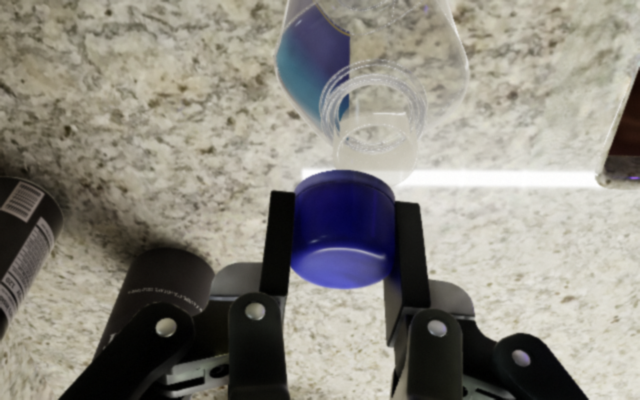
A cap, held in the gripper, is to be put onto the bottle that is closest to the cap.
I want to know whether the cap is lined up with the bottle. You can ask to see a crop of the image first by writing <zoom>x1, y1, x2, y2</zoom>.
<zoom>190, 60, 470, 340</zoom>
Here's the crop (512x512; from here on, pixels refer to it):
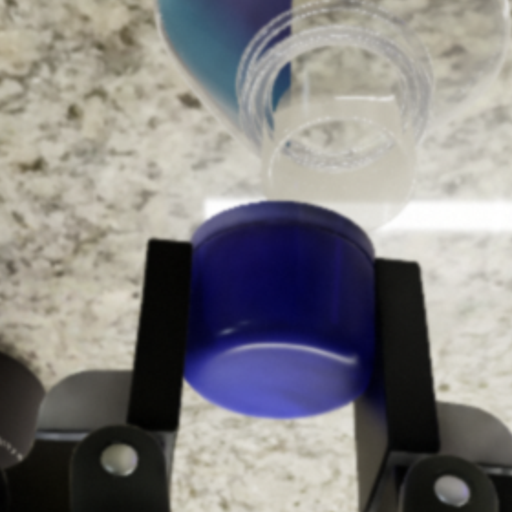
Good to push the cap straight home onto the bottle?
Not yet. Tilt the cap's rear end 14.7 degrees closer to the camera, pivoting on its leading end. Shift the cap 9.6 mm right and 11.2 mm closer to the camera. Then guide it straight on.
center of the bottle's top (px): (339, 177)
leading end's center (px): (280, 256)
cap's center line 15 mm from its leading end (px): (278, 335)
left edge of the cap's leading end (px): (187, 256)
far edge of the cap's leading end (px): (284, 306)
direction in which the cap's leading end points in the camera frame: [0.05, -0.82, 0.57]
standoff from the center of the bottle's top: 6.4 mm
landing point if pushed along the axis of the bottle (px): (281, 232)
